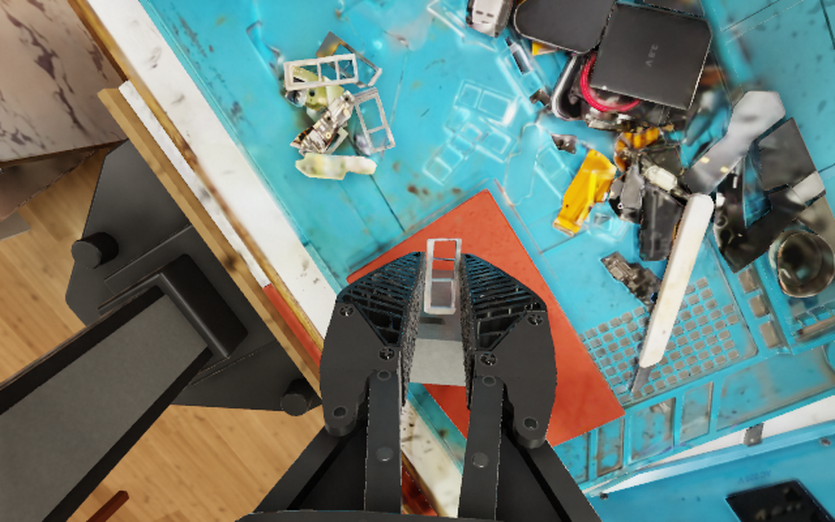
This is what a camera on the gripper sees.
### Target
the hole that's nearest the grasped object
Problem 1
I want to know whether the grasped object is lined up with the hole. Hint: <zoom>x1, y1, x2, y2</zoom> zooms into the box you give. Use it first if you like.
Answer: <zoom>330, 230, 500, 400</zoom>
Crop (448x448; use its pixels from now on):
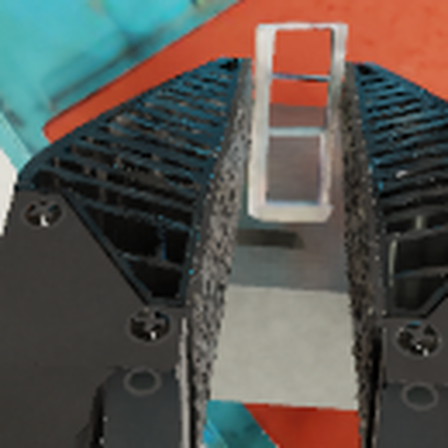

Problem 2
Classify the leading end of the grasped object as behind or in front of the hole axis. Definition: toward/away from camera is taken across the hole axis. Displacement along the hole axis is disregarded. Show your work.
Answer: Leading end at (287, 218), hole at (251, 237)
Gap along the axis ≈ 7.2 mm
Pushed straight in, it lands at (284, 255)
Its miss has a component of 15.2 px toward the viewer
Scale that way ≈ 2.66 px/mm
Offset = 15.2 / 2.66 = 5.7 mm
So: In front

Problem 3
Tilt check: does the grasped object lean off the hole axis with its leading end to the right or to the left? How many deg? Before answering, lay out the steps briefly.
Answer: Leading end at (287, 218)
30 mm back along its center line: (299, 59)
If it were straight, that would be at (302, 55)
The difference has a component of 3.1 px to the left
At about 6.15 px/mm, that's 3.1 / 6.15 = 0.5 mm
Its tail end leans asin(0.5 / 30) = 1° that way, so its leading end points to the right
So: Right, 1°

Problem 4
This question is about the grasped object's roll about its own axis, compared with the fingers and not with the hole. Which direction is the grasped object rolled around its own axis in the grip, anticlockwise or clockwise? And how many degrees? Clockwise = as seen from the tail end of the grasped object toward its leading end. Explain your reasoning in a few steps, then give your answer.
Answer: Across its leading end, its midline runs from (248, 217) to (327, 219)
Square in the fingers, that would run from (248, 215) to (327, 221)
So it's rolled about 5° anticlockwise
So: Anticlockwise, 5°

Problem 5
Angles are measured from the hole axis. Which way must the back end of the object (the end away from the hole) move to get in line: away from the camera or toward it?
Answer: Away from the camera

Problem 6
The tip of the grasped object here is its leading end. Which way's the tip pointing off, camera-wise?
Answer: Away from the camera.

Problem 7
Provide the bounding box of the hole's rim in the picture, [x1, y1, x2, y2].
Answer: [200, 225, 304, 249]

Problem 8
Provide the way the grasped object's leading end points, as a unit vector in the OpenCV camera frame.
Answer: [-0.04, 0.91, 0.41]

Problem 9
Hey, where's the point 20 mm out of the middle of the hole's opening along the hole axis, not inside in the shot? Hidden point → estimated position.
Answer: (260, 134)

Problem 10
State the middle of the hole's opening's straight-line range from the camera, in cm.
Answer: 22.8 cm
